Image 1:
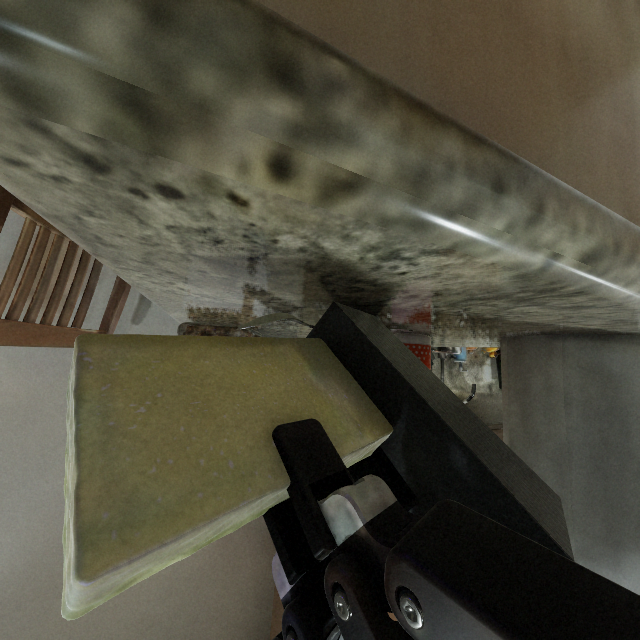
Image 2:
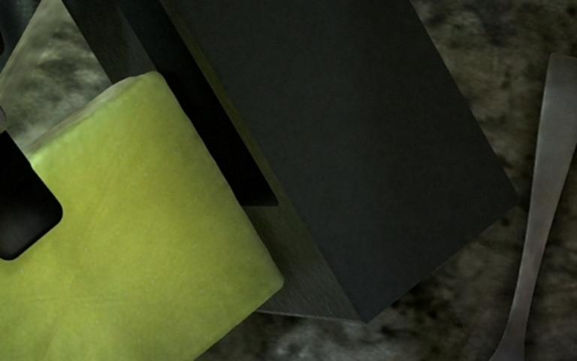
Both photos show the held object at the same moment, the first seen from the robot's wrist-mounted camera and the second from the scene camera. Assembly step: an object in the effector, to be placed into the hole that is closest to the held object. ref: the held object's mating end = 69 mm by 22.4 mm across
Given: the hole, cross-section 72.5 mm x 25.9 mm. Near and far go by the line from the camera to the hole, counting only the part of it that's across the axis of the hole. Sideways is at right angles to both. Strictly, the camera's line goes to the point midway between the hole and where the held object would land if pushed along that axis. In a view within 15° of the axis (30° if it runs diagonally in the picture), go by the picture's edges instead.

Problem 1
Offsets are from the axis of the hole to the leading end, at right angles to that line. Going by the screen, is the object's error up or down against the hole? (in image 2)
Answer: The error is down on the screen.
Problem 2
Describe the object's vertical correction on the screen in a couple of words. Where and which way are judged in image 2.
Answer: Move it up
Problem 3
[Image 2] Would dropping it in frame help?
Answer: No
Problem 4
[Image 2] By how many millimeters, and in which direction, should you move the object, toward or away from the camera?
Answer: 21.7 mm toward the camera
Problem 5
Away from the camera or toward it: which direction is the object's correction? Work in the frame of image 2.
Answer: Toward the camera.
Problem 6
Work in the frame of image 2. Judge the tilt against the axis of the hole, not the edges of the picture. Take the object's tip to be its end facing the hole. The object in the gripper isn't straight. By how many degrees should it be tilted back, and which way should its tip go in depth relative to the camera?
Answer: 6°, tip toward the camera
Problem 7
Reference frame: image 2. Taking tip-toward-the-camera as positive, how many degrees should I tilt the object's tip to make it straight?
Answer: 6 degrees
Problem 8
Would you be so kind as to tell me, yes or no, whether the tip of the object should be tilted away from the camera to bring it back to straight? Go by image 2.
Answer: No
